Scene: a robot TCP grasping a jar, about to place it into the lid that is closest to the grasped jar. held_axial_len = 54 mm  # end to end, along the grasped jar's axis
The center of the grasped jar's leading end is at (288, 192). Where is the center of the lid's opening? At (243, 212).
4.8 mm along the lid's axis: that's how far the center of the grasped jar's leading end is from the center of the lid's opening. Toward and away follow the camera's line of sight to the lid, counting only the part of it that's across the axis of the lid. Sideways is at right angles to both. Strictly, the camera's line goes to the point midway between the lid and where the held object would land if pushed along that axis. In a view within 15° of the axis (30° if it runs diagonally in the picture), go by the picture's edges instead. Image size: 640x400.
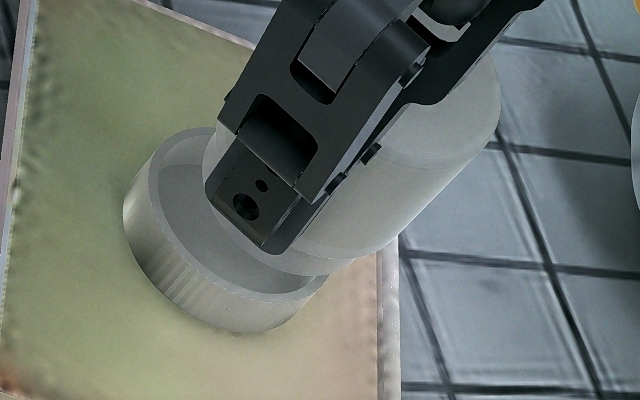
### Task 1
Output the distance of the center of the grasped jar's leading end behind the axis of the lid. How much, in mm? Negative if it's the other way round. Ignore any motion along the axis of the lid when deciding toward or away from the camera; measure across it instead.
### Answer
9.4
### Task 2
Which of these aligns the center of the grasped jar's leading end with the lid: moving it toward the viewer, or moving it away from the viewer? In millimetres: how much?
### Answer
9.4 mm toward
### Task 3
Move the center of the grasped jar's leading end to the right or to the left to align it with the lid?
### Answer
Left
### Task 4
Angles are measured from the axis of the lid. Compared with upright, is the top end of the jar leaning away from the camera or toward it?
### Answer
toward
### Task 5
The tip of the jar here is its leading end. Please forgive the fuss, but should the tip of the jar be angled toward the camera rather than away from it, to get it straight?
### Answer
Yes
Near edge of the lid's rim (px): (199, 263)
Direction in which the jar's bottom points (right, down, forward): [-0.46, 0.50, 0.74]
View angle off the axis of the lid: 49°
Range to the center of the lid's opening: 55.7 cm
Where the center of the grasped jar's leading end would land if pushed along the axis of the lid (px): (277, 205)
